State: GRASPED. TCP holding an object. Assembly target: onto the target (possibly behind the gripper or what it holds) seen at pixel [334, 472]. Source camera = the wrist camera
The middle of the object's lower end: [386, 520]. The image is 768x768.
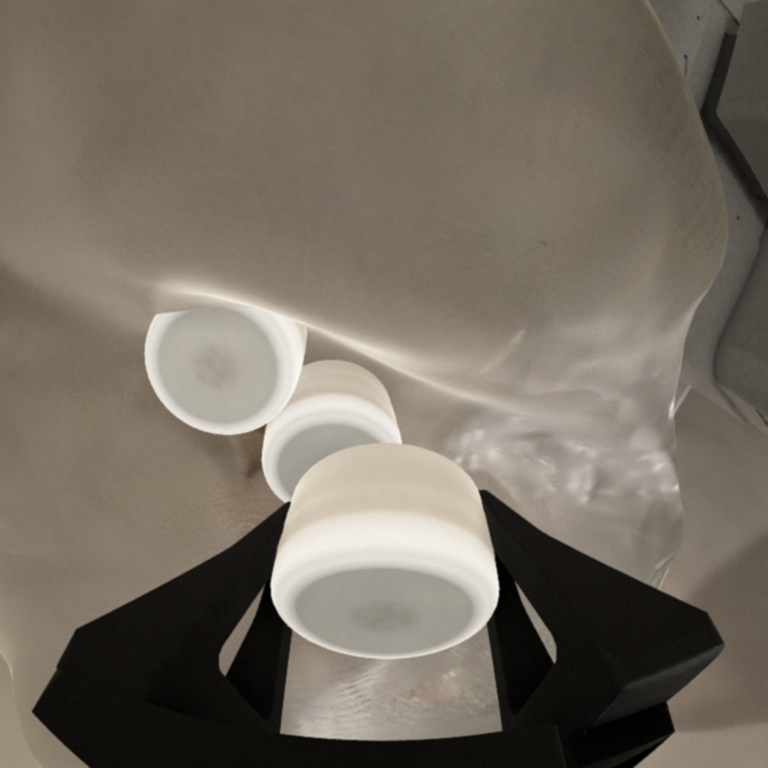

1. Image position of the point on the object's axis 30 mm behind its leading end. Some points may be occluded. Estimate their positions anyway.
[384, 612]
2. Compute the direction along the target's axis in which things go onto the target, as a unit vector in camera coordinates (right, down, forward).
[-0.14, -0.43, 0.89]
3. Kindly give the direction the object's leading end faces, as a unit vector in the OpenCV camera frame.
[0.02, -0.44, 0.90]
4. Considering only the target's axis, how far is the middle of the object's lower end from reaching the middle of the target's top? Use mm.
34 mm
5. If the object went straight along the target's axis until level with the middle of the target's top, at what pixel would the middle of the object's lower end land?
[372, 451]
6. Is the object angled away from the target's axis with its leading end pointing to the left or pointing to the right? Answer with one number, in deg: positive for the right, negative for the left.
9
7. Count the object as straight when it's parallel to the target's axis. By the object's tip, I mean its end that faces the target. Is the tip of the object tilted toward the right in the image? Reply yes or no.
yes
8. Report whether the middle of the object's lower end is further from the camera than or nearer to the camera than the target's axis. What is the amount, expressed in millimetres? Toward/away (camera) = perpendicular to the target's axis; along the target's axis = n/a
Nearer, 7 mm
